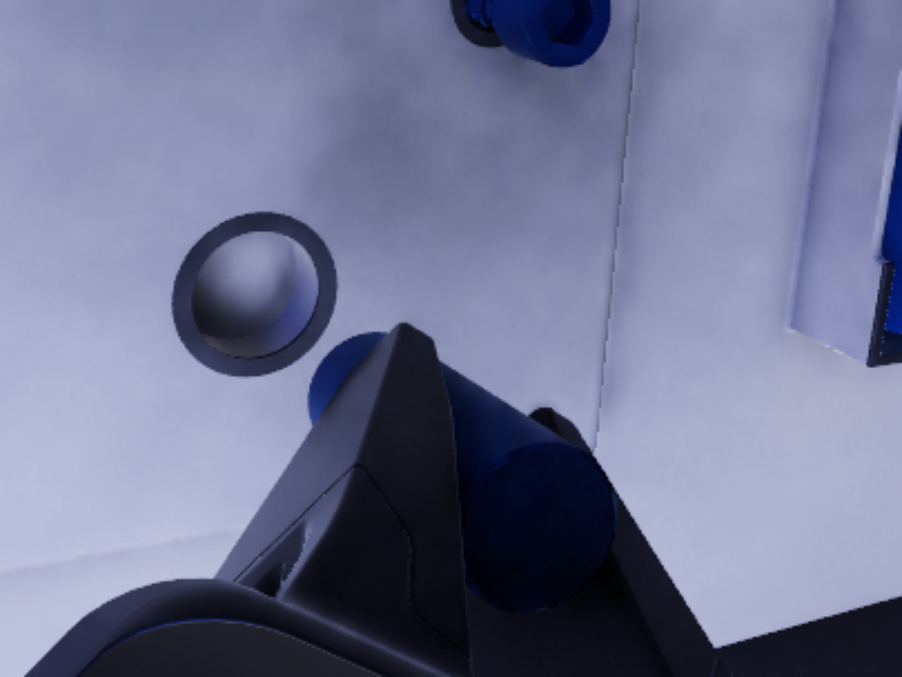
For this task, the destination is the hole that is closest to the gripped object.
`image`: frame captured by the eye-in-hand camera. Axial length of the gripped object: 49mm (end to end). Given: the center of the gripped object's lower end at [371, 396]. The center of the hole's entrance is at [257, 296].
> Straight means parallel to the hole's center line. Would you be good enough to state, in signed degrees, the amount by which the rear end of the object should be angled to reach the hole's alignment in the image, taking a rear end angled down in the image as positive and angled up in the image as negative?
+8°

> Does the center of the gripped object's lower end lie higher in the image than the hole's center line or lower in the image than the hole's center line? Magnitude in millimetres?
8.3 mm lower

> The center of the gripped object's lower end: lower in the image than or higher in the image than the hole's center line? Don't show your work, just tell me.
lower

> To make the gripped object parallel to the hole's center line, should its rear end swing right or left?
right

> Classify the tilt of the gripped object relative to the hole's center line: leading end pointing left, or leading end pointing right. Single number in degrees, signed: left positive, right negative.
-6

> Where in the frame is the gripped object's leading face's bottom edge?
[376, 458]

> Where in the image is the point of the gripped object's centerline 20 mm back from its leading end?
[428, 441]

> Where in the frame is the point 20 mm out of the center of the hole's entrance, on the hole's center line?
[317, 347]

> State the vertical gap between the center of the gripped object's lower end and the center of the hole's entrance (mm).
18.8

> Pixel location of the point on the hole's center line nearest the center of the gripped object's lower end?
[313, 344]

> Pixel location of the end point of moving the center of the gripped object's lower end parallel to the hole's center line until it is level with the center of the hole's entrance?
[312, 345]
